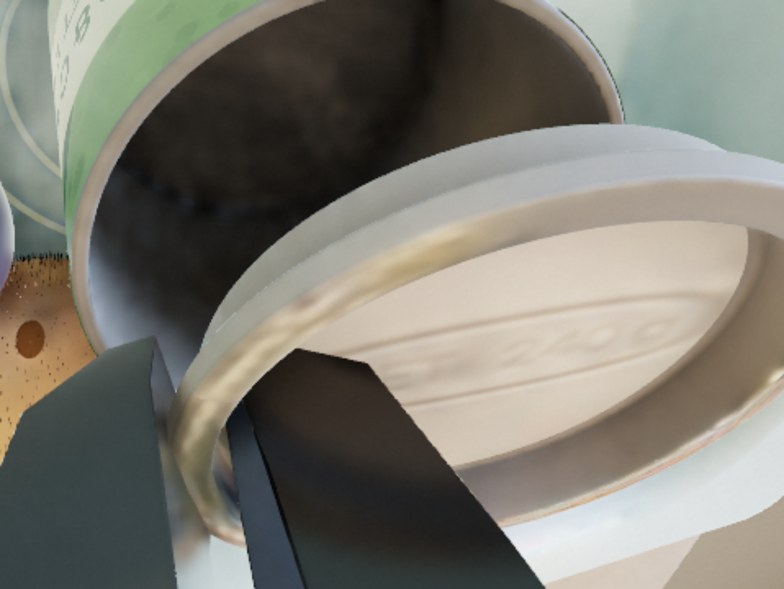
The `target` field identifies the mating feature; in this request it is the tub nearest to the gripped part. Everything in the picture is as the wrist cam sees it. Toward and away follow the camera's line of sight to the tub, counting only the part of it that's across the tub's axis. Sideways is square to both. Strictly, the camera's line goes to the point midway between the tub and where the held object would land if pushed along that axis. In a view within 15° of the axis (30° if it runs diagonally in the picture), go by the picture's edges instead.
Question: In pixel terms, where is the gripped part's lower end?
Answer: [474, 349]
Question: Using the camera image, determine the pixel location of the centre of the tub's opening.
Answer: [367, 269]
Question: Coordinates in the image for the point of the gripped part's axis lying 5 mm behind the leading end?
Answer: [489, 390]
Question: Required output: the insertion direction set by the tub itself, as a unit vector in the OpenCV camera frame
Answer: [-0.30, -0.73, 0.62]
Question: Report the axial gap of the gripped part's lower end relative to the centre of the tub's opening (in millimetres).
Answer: 13.8
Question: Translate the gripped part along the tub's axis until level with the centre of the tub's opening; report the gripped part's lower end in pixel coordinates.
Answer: [425, 266]
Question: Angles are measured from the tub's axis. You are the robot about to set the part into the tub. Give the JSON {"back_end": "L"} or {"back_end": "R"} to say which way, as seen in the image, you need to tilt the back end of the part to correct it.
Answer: {"back_end": "R"}
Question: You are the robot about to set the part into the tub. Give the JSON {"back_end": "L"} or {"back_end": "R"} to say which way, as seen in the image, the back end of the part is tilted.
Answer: {"back_end": "L"}
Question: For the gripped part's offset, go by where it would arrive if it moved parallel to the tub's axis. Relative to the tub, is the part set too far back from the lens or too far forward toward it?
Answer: Too far back from the lens, 4.2 mm.
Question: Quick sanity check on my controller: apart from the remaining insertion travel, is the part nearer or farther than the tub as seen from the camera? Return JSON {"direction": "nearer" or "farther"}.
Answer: {"direction": "farther"}
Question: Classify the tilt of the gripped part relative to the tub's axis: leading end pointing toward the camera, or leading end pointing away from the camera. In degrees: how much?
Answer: 6.4° toward
